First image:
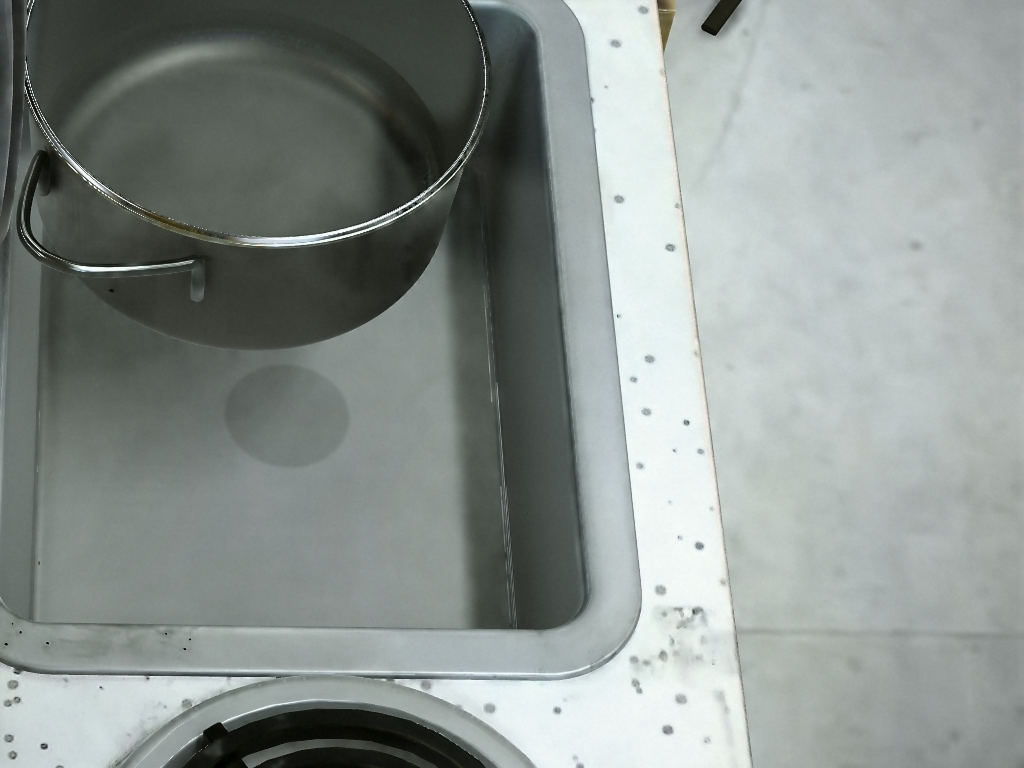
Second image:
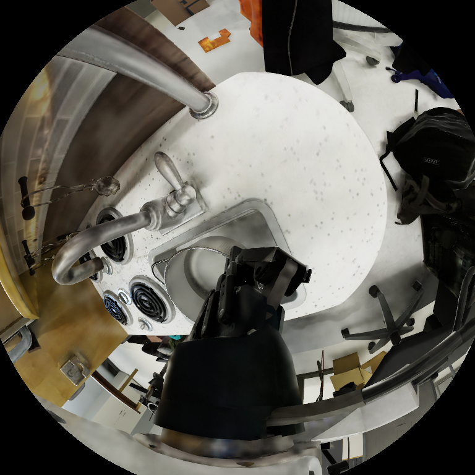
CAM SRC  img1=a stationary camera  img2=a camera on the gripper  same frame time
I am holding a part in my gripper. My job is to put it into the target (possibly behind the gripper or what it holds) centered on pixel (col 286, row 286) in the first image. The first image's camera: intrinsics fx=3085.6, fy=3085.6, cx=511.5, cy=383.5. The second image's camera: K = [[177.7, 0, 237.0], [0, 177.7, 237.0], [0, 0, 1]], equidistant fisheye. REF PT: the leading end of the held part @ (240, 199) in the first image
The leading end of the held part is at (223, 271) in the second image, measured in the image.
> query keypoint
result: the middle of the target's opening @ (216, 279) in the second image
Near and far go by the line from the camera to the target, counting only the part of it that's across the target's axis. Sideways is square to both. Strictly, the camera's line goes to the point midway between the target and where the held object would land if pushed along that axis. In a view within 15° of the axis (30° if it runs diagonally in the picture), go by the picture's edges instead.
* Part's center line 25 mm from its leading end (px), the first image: (247, 144)
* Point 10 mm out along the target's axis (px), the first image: (289, 265)
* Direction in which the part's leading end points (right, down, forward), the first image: [-0.15, 0.58, 0.80]
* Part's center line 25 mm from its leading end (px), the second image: (217, 279)
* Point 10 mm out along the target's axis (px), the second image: (214, 282)
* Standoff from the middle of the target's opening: 8.9 mm
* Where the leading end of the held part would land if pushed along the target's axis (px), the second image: (224, 268)
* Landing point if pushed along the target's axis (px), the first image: (238, 218)
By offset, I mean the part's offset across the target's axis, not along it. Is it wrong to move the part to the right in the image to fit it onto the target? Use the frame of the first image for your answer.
No
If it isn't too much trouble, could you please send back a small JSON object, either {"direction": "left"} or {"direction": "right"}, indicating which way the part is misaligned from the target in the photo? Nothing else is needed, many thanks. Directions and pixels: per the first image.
{"direction": "left"}
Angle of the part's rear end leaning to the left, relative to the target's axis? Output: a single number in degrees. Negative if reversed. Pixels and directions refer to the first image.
-0.3
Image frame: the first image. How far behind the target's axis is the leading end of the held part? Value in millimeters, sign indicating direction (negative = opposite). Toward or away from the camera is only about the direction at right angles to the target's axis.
+22.4
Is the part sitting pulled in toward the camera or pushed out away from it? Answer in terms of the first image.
Pushed out away from the camera, 22.4 mm.
